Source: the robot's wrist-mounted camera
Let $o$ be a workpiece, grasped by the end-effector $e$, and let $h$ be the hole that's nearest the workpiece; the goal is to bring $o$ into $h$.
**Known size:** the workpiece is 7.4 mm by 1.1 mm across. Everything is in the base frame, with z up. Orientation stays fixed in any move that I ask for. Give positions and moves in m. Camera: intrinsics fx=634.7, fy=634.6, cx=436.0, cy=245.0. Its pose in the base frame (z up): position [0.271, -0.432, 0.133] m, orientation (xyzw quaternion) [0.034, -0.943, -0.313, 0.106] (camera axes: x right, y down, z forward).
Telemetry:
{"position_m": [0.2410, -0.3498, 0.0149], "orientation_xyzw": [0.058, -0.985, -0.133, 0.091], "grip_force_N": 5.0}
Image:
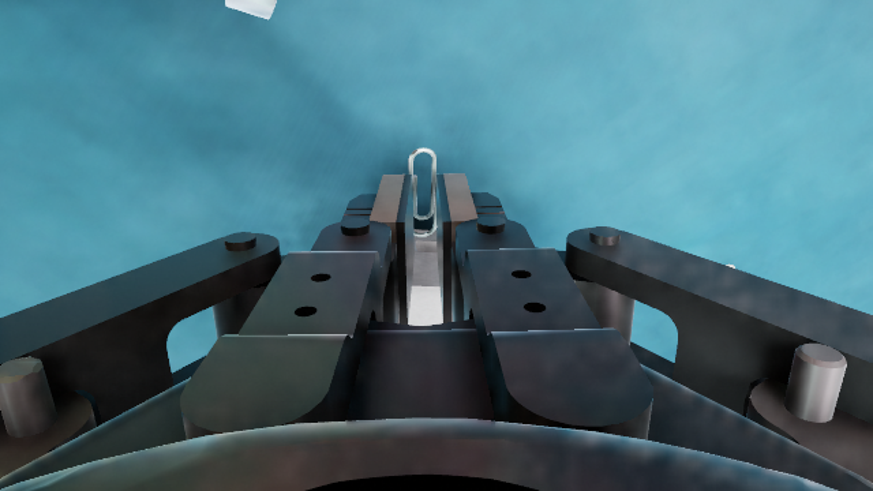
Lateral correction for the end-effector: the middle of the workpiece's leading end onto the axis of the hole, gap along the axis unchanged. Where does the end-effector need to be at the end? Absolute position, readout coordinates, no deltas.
[0.2374, -0.3493, 0.0156]
